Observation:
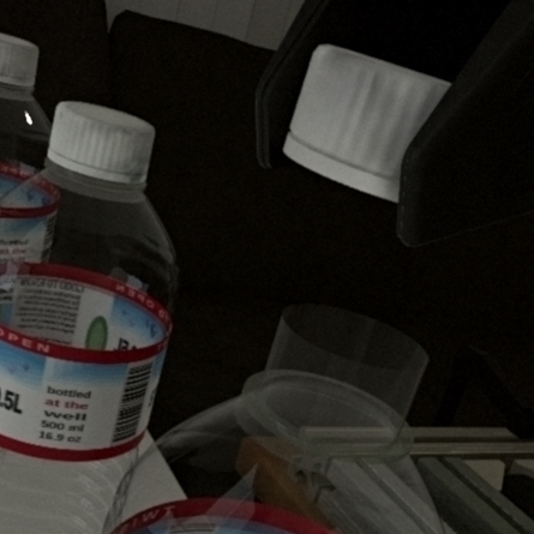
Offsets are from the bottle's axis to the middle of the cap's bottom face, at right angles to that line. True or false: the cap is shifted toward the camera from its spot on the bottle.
True

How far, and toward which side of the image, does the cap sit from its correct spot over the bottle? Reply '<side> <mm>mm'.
left 4.3mm

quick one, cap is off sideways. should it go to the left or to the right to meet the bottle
to the right
